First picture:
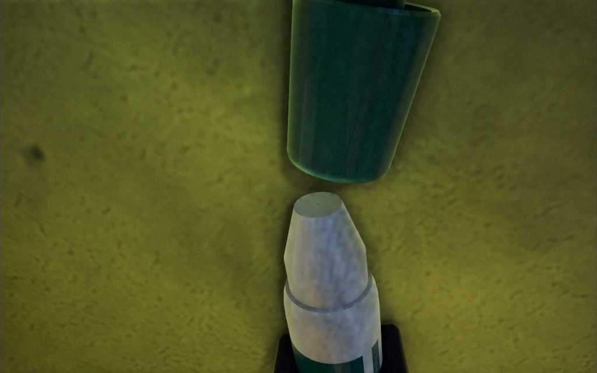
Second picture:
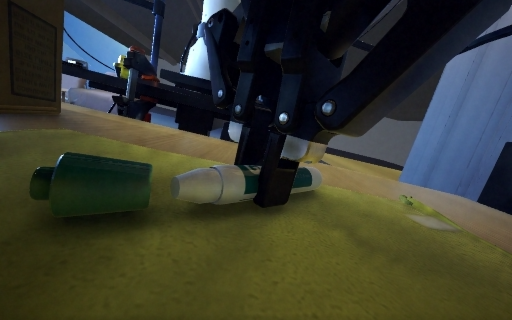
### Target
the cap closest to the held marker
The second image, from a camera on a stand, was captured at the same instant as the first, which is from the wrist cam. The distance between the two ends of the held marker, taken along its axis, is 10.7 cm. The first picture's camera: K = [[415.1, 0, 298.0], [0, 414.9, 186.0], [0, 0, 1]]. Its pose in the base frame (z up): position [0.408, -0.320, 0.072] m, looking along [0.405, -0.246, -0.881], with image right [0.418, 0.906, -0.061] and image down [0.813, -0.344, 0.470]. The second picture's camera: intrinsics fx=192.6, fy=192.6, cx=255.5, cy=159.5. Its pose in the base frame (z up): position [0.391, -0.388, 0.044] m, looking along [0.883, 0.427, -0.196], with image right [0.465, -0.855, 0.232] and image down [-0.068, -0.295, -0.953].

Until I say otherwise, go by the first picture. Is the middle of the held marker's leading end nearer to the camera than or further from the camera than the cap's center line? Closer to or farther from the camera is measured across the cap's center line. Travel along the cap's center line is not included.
Nearer
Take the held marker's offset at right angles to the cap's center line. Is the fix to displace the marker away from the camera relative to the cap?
Yes
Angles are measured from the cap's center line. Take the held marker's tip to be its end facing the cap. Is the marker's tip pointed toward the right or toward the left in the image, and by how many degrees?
Toward the left, 15°
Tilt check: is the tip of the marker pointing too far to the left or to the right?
left
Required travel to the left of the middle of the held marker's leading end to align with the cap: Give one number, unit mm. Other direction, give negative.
-2
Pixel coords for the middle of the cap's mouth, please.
(337, 159)
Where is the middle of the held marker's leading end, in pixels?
(317, 204)
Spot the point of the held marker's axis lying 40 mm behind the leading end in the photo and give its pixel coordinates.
(339, 365)
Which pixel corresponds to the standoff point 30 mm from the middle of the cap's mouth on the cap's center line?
(311, 301)
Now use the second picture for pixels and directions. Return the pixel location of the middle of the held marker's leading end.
(174, 187)
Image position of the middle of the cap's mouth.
(149, 186)
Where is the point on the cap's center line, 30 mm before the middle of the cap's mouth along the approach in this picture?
(226, 188)
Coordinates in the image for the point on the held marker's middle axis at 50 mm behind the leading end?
(263, 181)
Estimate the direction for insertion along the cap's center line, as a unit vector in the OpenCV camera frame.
[-0.84, -0.10, -0.53]
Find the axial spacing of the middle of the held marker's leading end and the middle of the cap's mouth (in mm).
8 mm
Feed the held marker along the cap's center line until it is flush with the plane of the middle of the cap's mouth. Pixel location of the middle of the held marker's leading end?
(149, 186)
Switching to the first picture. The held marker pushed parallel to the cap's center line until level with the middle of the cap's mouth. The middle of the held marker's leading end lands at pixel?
(325, 159)
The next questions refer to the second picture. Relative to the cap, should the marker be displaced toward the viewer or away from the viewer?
Away from the viewer
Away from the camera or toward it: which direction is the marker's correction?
Away from the camera.
